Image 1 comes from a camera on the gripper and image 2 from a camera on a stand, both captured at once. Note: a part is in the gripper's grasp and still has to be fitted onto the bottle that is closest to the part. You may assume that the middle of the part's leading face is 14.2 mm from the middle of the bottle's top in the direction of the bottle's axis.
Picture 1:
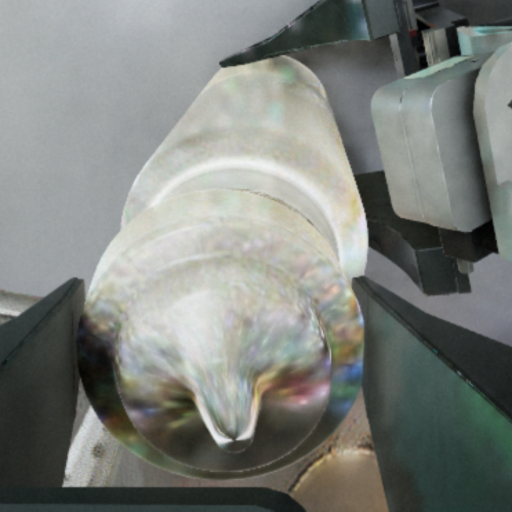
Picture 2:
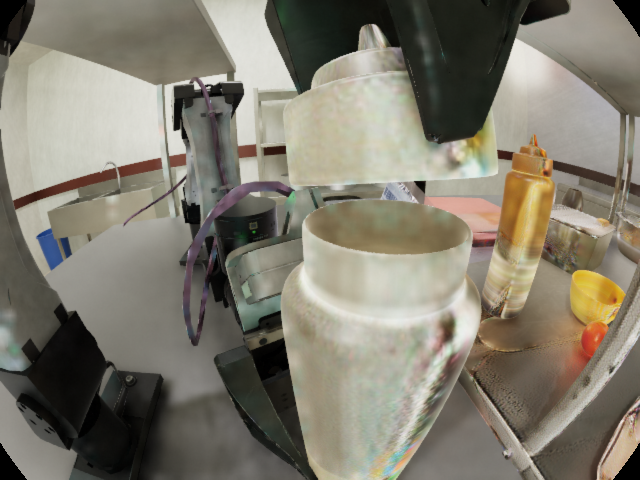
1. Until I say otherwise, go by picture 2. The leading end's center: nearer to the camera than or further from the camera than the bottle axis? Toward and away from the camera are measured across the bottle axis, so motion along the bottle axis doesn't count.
nearer
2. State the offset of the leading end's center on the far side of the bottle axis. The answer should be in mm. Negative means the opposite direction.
-2.0
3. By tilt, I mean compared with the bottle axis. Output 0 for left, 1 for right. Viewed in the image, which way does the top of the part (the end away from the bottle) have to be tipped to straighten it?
1
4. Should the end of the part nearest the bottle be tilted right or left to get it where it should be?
left
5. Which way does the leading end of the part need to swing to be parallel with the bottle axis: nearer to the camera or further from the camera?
further
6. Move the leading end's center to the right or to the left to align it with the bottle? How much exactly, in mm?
left, 1.2 mm
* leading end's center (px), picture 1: [218, 312]
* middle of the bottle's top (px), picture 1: [233, 285]
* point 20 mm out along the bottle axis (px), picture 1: [225, 326]
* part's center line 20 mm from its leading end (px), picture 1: [220, 356]
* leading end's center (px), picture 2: [393, 174]
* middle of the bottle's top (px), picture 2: [388, 219]
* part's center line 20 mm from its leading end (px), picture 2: [386, 106]
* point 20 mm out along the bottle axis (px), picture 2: [390, 153]
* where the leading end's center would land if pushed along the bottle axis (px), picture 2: [391, 221]
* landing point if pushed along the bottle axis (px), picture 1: [223, 284]
